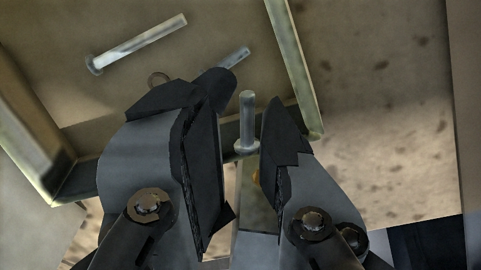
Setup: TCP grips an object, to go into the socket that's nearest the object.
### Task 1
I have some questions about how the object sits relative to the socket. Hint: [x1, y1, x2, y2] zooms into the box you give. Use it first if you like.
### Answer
[140, 60, 310, 230]
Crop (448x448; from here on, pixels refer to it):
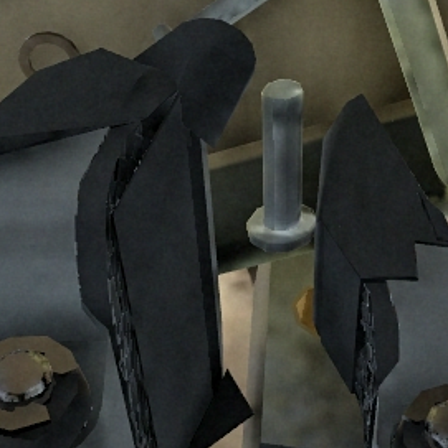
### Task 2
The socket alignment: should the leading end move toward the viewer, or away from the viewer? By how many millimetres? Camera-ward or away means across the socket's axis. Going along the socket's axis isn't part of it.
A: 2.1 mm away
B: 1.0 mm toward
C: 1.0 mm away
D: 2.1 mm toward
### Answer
B
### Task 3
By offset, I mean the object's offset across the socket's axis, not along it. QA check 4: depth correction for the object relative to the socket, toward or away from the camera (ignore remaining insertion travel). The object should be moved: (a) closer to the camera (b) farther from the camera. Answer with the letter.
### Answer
a
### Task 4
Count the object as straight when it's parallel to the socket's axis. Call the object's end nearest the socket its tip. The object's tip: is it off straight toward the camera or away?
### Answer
Away, by 7°.
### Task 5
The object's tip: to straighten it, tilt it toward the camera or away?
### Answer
Toward, by 7°.
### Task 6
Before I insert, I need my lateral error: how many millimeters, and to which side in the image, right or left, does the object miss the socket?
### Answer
10.0 mm, left
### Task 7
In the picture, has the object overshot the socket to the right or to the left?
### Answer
It has overshot to the left.
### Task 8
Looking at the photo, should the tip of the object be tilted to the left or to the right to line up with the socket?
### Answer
To the left.
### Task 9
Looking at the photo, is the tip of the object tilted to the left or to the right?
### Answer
To the right.
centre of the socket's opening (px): [340, 310]
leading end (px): [282, 231]
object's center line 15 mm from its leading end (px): [282, 141]
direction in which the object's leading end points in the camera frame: [0.01, 0.78, 0.63]
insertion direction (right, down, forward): [-0.14, 0.83, 0.55]
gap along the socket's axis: 10.6 mm
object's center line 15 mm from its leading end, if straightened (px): [300, 136]
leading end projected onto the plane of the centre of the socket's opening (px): [271, 291]
